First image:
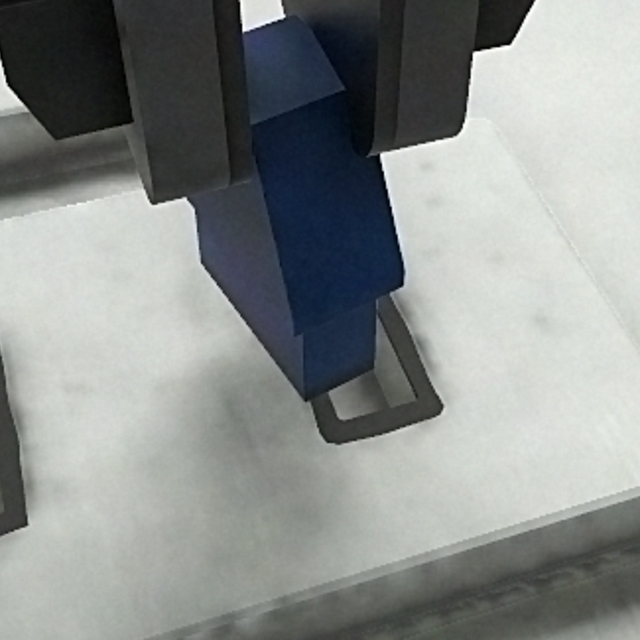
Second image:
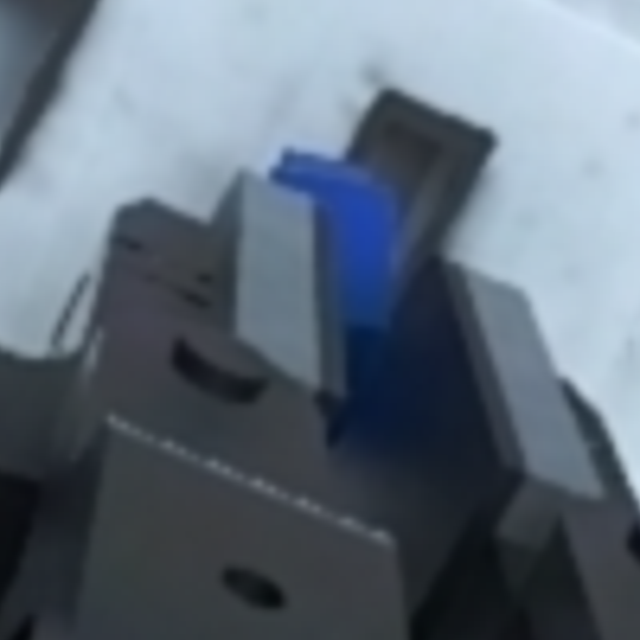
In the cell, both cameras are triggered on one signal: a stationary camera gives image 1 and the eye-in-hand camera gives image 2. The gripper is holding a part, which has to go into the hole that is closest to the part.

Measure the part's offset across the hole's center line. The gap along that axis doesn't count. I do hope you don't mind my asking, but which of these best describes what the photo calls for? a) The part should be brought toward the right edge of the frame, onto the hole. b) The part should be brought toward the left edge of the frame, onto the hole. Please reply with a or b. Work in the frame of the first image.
a
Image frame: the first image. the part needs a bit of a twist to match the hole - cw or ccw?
cw
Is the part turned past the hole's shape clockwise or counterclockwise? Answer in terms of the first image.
counterclockwise
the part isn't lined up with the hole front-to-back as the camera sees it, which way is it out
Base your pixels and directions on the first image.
forward, toward the camera
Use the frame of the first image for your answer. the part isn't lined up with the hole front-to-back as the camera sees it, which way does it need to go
back, away from the camera
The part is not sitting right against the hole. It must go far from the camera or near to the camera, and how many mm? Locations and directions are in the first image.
Far from the camera, by 5 mm.
